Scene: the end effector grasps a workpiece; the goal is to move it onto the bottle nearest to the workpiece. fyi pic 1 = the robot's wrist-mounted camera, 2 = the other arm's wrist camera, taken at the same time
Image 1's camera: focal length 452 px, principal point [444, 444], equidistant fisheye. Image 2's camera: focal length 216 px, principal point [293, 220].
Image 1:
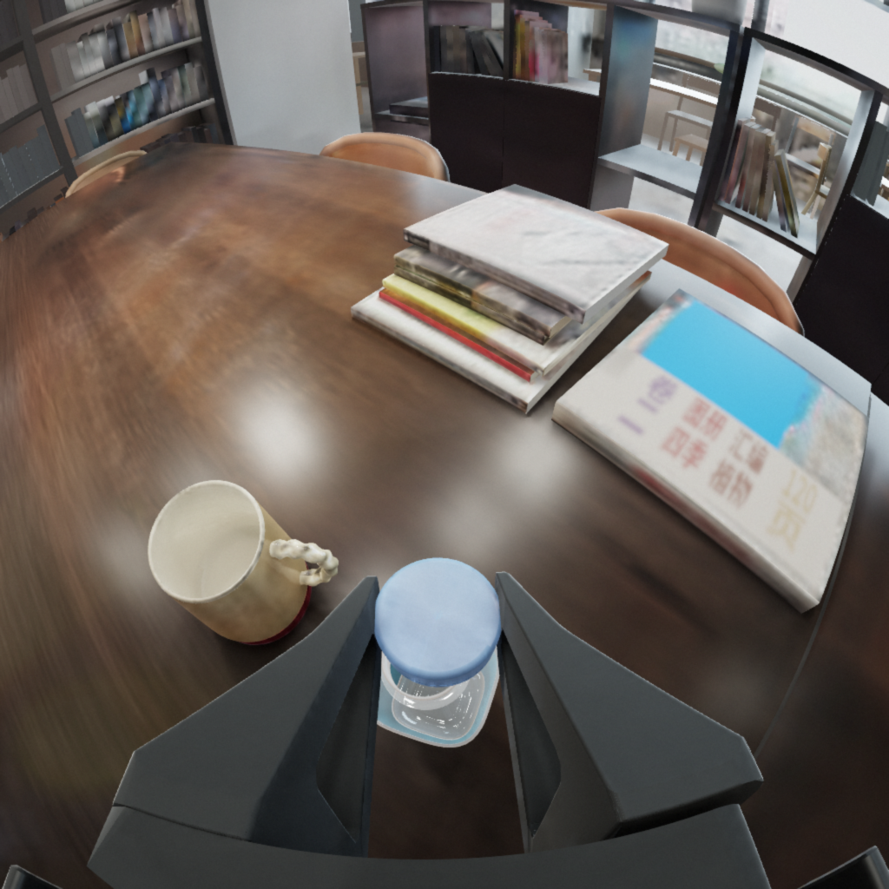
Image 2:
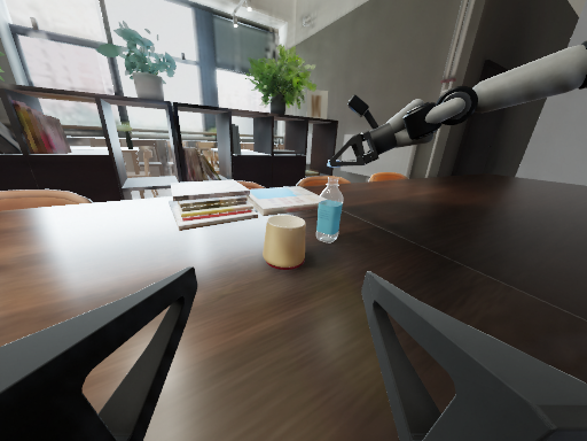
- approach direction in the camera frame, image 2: [-0.04, 0.93, 0.35]
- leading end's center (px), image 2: [333, 166]
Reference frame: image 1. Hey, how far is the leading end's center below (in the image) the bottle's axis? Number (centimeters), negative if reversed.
-0.28
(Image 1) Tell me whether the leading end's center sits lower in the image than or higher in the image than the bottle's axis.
higher
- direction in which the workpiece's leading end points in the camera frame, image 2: [-0.04, 0.94, 0.34]
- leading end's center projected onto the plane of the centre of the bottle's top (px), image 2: [332, 177]
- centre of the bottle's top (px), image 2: [333, 178]
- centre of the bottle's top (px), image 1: [422, 657]
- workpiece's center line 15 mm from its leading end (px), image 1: [437, 616]
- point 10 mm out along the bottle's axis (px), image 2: [333, 174]
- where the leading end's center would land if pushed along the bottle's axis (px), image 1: [441, 649]
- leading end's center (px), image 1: [438, 630]
